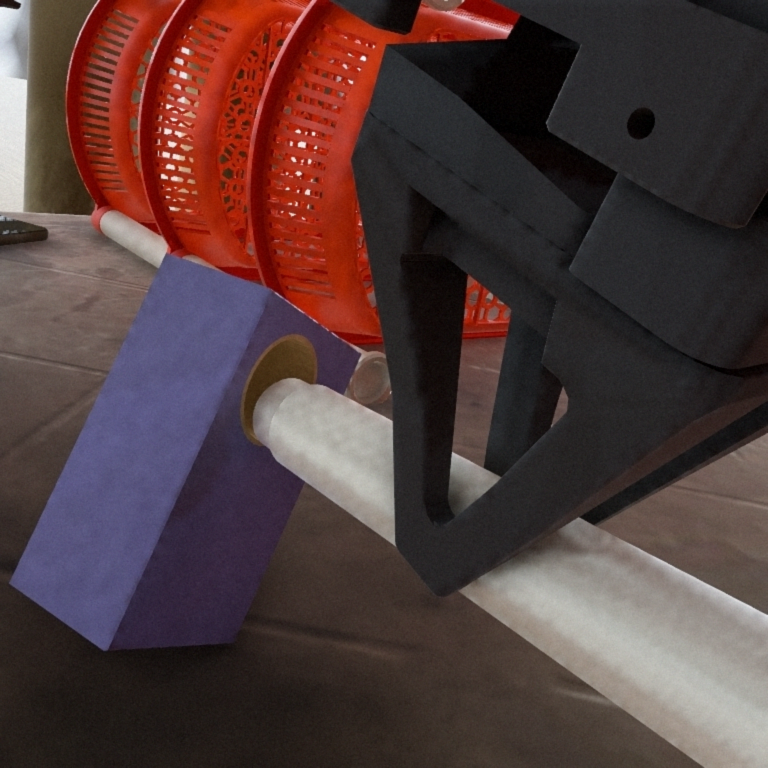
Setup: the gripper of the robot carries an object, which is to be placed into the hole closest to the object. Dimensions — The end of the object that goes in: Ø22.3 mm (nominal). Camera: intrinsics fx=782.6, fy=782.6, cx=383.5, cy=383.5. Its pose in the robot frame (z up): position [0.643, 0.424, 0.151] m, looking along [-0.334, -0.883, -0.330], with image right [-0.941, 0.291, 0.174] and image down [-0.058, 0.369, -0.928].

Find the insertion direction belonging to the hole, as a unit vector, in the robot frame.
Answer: [0.65, -0.76, 0.00]
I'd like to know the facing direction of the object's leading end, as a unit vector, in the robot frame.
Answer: [0.39, -0.92, -0.05]
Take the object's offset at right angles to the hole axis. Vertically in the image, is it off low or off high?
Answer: Low
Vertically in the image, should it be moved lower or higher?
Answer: Higher
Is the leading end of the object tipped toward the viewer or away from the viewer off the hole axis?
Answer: away
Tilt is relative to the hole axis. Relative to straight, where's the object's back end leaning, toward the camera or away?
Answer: It's leaning toward the camera.
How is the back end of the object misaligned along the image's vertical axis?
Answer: Tilted down
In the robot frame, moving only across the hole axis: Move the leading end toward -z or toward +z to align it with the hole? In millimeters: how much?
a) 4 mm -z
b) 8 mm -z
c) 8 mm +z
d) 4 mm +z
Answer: d
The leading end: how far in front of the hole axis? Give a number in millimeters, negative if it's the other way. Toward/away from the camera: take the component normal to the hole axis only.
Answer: 2
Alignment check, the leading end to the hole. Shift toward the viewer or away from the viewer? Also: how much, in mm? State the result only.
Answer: 2 mm away
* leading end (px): (282, 412)
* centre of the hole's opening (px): (280, 390)
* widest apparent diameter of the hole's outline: 108 px
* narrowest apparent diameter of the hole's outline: 61 px
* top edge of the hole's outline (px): (302, 341)
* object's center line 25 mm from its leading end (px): (341, 448)
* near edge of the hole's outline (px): (251, 377)
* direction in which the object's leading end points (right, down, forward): [-0.64, -0.31, 0.70]
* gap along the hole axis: 4 mm
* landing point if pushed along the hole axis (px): (270, 406)
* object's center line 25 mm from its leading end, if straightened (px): (362, 447)
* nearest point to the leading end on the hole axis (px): (293, 396)
